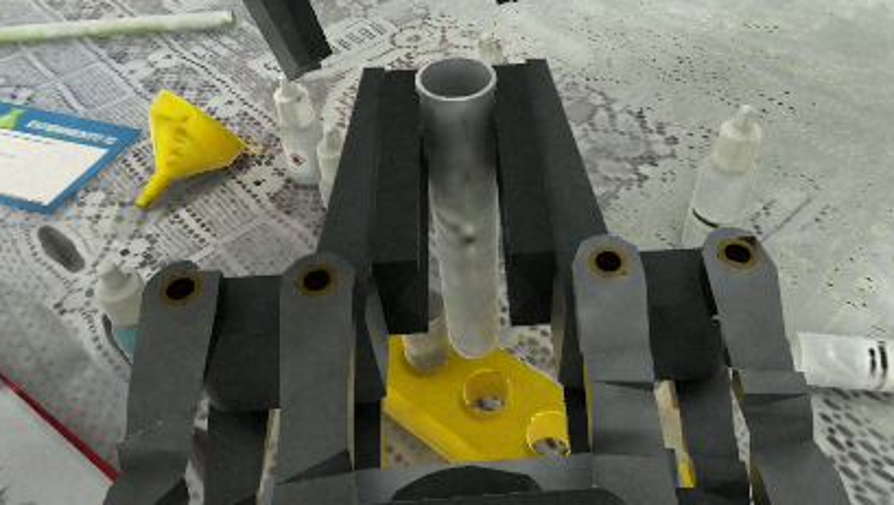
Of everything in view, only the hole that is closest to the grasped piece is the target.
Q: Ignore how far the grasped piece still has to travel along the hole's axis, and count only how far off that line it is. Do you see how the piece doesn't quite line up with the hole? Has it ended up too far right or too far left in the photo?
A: It's ended up too far left.

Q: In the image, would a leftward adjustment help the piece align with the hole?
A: No
